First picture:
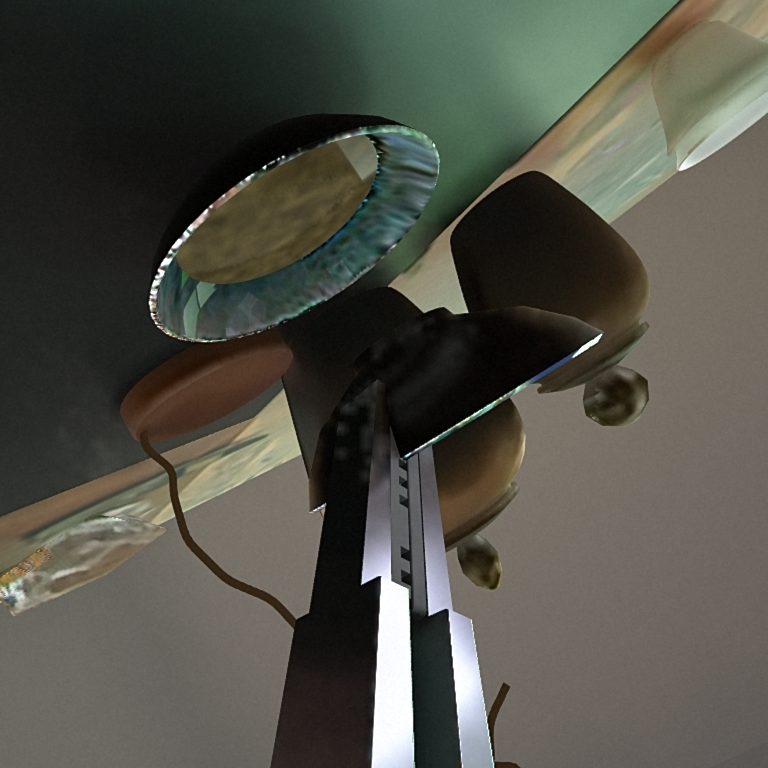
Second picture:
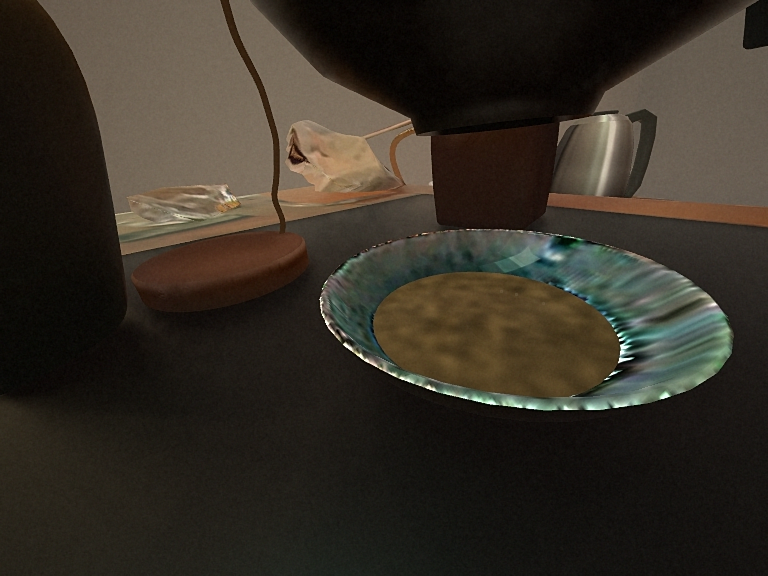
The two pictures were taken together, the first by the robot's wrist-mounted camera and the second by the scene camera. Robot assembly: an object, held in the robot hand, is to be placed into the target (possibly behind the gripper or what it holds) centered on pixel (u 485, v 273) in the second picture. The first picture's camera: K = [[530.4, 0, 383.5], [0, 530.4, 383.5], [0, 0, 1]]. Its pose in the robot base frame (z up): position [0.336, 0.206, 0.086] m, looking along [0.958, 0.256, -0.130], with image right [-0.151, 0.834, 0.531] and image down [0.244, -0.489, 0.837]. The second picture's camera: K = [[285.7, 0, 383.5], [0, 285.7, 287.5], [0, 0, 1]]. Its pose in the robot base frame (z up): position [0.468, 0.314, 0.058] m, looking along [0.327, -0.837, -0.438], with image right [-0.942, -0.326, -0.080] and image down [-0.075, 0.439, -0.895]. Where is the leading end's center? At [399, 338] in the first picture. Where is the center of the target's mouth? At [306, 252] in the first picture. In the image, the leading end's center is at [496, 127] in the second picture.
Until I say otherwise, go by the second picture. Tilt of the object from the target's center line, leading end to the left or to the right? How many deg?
0.7° right
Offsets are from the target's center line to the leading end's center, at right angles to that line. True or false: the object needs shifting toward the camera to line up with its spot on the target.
False
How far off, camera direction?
9.2 mm too close to the camera.
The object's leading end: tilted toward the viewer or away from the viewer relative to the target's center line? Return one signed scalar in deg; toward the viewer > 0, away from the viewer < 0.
0.7
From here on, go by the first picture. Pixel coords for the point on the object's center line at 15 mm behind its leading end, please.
[429, 386]
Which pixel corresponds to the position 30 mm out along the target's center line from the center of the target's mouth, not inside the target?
[365, 345]
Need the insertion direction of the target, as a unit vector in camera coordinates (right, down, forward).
[-0.53, -0.84, 0.13]
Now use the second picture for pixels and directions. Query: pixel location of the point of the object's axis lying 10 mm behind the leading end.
[500, 58]
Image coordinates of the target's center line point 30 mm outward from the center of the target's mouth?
[496, 143]
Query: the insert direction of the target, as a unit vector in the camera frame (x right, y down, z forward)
[0.08, 0.90, 0.44]
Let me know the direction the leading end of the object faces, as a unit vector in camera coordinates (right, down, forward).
[0.09, 0.90, 0.42]
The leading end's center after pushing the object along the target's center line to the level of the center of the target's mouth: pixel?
[483, 288]
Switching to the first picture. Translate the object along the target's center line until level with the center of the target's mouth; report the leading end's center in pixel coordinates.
[335, 239]
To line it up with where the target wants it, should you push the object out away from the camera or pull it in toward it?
Pull in
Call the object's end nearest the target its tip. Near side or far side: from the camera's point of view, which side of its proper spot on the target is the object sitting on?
Far side
